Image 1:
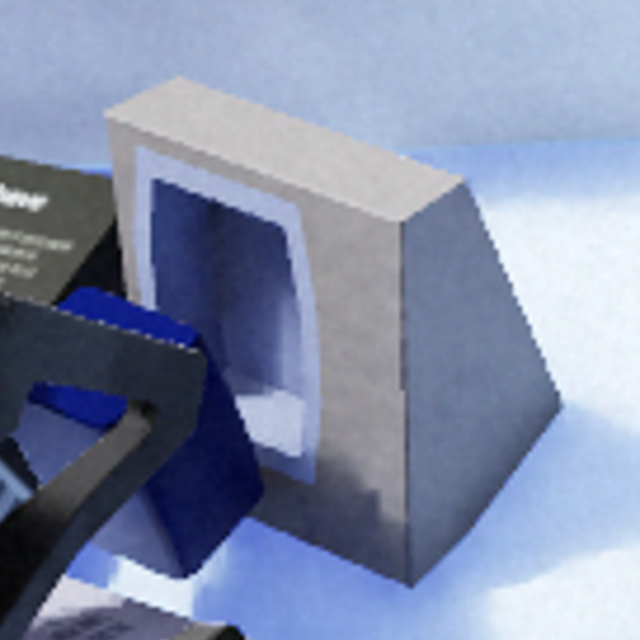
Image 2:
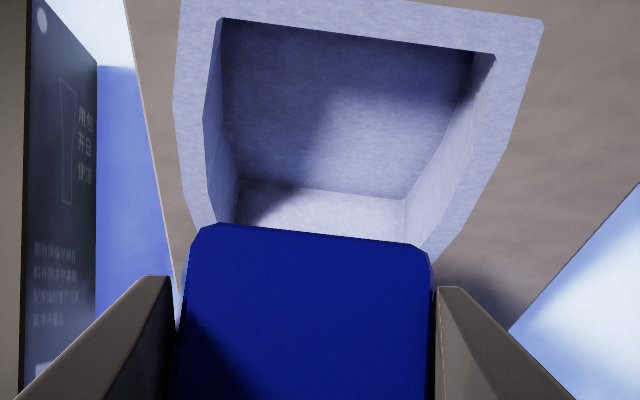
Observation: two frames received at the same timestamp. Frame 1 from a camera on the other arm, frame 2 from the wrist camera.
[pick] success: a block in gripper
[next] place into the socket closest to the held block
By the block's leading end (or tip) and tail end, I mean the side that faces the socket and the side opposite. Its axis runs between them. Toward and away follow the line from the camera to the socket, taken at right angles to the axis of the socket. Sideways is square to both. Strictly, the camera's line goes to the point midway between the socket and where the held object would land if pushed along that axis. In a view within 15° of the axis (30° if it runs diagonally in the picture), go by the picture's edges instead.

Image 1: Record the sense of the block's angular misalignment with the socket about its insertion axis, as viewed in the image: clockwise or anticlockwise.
clockwise
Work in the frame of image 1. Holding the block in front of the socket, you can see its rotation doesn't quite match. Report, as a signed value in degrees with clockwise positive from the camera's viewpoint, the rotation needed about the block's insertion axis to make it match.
-2 degrees
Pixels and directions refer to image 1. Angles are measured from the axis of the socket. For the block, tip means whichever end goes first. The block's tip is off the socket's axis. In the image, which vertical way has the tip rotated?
Up
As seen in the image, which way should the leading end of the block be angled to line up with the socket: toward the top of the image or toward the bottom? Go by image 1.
bottom
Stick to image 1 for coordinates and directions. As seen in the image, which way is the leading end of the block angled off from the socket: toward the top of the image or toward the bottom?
top
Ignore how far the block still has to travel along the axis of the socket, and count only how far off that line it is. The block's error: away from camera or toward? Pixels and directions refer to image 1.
Away from the camera.
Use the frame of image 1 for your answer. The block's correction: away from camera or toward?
Toward the camera.
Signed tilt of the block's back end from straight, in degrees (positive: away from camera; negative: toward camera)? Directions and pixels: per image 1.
+11°
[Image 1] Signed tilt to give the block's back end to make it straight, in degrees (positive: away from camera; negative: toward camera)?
-11°
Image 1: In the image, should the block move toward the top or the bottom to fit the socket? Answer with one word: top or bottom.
top
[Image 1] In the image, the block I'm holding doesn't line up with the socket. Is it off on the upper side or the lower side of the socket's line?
lower
